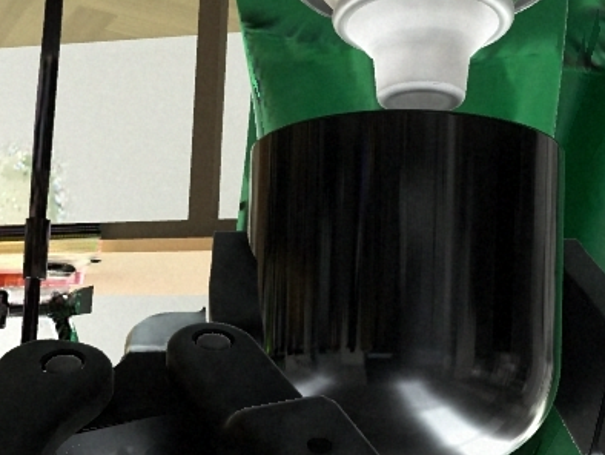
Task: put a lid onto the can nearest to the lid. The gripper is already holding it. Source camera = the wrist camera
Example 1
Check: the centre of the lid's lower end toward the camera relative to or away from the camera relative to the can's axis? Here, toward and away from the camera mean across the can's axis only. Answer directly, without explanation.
toward
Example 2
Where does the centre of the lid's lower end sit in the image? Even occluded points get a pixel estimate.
(403, 159)
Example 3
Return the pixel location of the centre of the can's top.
(420, 103)
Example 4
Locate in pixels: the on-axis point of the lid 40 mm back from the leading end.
(397, 391)
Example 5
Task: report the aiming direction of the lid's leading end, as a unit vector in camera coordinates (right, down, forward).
[0.05, -0.99, 0.15]
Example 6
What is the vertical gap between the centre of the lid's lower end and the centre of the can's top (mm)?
11.6 mm
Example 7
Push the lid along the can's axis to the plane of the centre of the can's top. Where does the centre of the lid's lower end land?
(405, 95)
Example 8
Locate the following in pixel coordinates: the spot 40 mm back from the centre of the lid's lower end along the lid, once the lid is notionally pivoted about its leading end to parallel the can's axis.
(399, 391)
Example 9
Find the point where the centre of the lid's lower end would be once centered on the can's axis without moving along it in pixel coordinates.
(419, 165)
